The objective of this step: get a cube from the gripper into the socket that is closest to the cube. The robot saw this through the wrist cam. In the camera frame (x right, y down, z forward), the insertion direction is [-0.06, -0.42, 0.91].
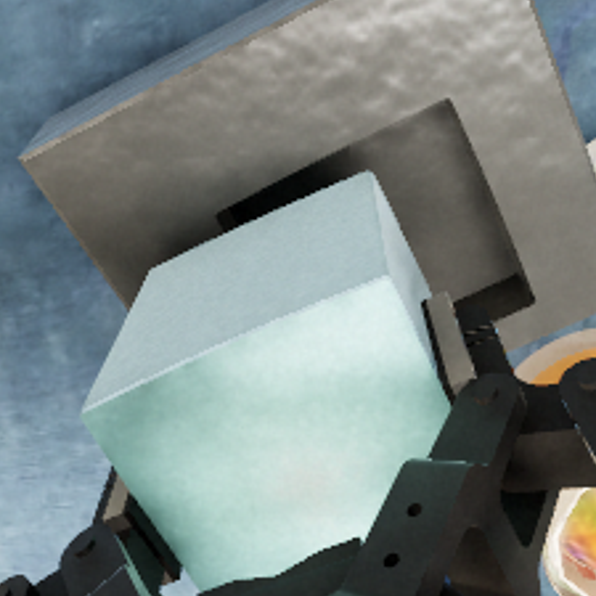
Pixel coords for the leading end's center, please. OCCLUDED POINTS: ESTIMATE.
[311, 318]
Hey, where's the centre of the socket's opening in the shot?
[382, 259]
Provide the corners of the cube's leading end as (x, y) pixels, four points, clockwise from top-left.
[147, 266], [370, 165], [468, 368], [260, 448]
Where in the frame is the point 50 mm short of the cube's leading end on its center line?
[308, 424]
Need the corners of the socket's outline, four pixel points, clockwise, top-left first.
[211, 212], [450, 94], [539, 302], [326, 396]
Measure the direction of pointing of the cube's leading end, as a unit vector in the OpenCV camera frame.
[0.03, -0.37, 0.93]
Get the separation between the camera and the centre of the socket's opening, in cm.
23.6 cm
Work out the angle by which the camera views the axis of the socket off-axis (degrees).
30°
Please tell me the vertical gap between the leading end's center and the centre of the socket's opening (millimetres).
12.8 mm
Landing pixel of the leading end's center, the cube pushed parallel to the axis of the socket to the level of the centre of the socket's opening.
[308, 296]
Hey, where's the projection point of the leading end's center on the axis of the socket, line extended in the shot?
[389, 280]
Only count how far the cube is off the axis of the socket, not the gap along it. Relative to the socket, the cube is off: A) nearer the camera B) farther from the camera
B
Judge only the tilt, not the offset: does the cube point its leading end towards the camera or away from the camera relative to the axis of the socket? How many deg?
away, 4°
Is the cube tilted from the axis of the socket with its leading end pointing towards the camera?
no
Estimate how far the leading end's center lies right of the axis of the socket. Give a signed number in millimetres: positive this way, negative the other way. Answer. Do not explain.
-25.1
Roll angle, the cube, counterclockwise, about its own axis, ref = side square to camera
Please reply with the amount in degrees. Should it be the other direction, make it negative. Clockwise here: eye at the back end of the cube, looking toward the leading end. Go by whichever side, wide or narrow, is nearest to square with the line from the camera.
27
